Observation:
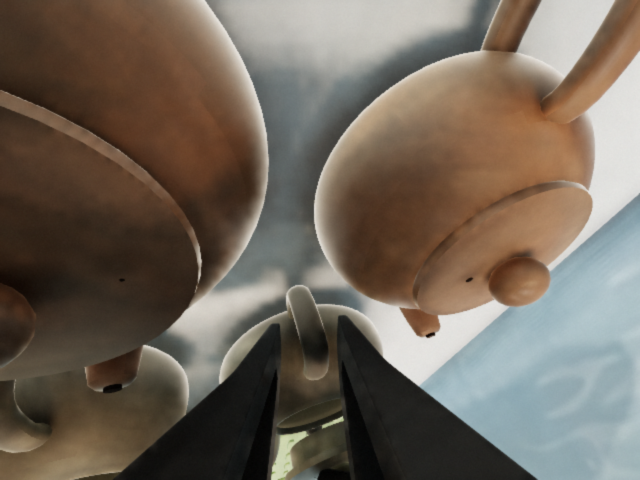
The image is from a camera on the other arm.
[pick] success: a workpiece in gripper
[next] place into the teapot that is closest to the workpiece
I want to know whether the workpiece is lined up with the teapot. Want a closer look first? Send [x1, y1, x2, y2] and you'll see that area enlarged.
[250, 330, 400, 480]
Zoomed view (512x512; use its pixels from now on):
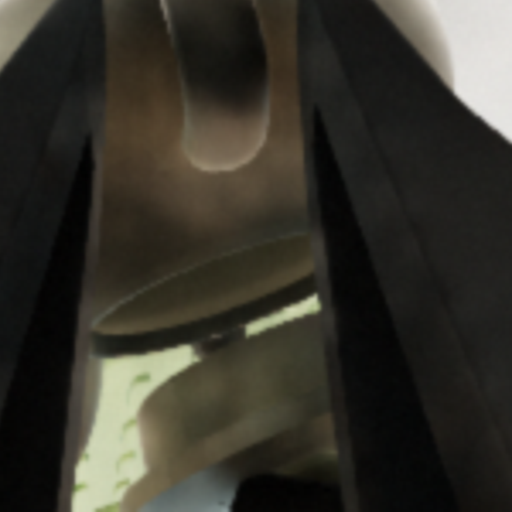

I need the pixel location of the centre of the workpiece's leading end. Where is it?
x=270, y=361

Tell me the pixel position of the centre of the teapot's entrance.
x=232, y=293

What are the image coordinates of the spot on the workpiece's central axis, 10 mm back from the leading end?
x=297, y=451

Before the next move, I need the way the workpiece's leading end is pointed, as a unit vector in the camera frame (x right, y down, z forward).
[-0.32, -0.68, 0.66]

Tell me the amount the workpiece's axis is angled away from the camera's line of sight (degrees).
79

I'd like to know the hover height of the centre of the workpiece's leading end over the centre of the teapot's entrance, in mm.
9.3

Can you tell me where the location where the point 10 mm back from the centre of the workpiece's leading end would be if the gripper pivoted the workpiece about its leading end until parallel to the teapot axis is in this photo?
x=296, y=452

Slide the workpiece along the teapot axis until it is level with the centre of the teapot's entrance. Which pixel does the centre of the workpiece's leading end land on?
x=248, y=284

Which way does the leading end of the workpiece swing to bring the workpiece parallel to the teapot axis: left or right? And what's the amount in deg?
1° right
